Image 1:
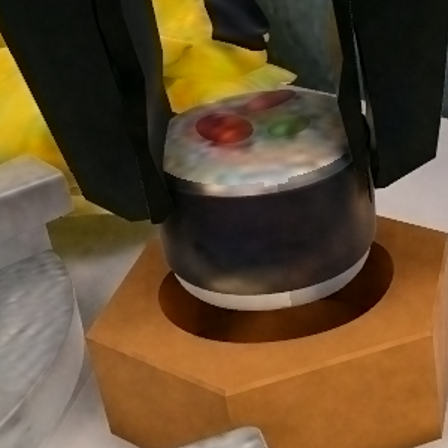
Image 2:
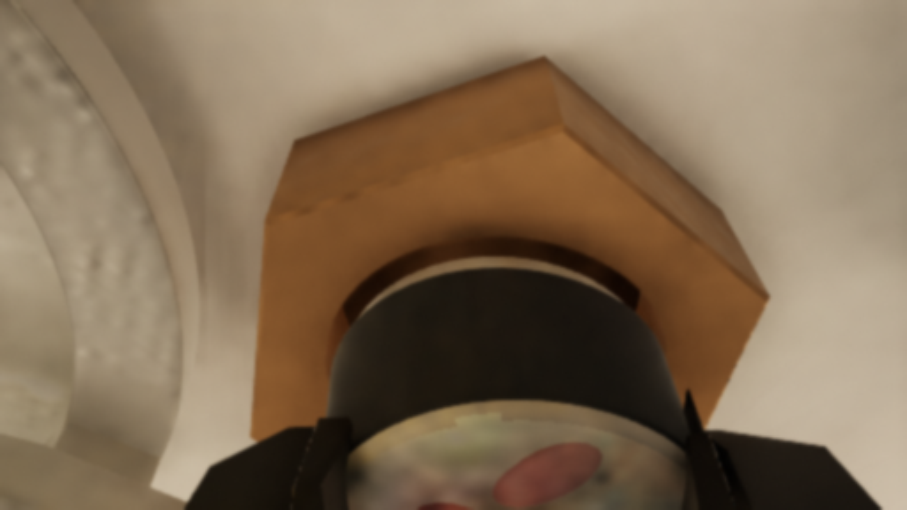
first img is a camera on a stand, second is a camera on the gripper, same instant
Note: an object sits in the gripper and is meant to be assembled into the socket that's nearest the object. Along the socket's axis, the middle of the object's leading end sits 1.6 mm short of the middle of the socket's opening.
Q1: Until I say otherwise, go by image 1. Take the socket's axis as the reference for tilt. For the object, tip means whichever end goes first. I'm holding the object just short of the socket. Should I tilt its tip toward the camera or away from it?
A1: Toward the camera.

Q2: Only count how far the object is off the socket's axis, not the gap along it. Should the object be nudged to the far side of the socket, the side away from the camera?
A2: No

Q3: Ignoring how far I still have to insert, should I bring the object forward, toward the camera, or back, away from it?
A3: I should bring it forward.

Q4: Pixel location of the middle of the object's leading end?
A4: (272, 262)

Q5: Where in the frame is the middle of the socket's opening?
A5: (274, 280)

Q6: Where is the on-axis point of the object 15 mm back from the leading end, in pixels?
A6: (258, 179)

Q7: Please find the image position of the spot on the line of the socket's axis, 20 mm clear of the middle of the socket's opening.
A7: (255, 164)

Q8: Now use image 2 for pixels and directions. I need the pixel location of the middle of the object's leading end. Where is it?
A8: (493, 361)

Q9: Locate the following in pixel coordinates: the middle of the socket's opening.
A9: (494, 375)

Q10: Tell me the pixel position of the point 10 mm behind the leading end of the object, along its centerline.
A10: (499, 433)

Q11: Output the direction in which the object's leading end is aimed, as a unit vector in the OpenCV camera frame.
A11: [-0.02, -0.60, 0.80]

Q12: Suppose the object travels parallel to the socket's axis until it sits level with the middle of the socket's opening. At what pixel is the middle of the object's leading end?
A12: (492, 352)

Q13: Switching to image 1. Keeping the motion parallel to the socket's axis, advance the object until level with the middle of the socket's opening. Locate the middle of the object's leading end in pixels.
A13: (273, 270)

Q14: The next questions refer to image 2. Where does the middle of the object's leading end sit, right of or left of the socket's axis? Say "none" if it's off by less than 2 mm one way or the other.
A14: none

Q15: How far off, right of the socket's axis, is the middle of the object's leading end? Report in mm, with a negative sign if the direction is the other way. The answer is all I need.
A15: -0.1
